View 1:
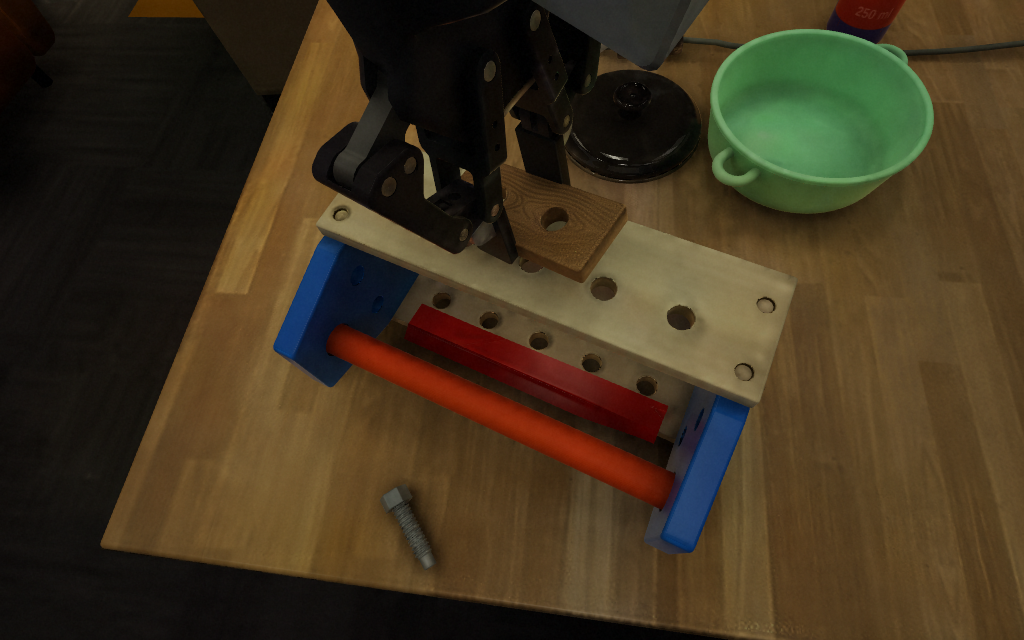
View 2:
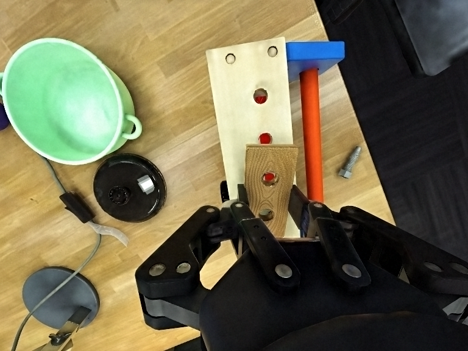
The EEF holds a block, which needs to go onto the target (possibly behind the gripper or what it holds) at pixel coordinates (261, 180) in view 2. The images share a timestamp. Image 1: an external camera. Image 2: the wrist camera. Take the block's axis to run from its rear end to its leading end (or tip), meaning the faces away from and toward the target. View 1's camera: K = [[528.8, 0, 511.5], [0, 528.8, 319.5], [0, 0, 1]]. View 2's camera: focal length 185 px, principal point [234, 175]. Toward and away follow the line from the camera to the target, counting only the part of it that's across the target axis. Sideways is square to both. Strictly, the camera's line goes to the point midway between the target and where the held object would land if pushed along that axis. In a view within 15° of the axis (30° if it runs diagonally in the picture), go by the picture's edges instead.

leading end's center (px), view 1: [528, 220]
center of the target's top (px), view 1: [540, 249]
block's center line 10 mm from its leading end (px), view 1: [523, 207]
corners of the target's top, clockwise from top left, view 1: [378, 135], [800, 277], [760, 404], [313, 224]
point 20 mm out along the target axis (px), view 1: [539, 227]
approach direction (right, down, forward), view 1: [0.08, 0.41, 0.91]
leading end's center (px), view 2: [265, 192]
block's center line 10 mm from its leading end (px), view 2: [267, 197]
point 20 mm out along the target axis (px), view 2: [264, 185]
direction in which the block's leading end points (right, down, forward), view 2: [-0.01, -0.42, 0.91]
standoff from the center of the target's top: 23.1 mm
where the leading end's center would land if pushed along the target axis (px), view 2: [262, 185]
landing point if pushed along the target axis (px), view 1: [531, 246]
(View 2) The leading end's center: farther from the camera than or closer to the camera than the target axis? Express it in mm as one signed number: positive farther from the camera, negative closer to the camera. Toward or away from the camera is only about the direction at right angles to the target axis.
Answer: 5.2
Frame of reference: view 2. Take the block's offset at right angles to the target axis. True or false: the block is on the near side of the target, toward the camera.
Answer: False
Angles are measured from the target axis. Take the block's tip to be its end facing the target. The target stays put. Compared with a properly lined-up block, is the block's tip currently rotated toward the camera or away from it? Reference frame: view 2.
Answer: The tip is rotated 12° toward the camera.
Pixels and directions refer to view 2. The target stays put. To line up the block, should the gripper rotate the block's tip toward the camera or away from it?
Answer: Rotate the tip 12° away from the camera.
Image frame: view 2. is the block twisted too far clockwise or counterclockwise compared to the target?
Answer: clockwise
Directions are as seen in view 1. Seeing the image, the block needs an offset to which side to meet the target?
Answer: The right
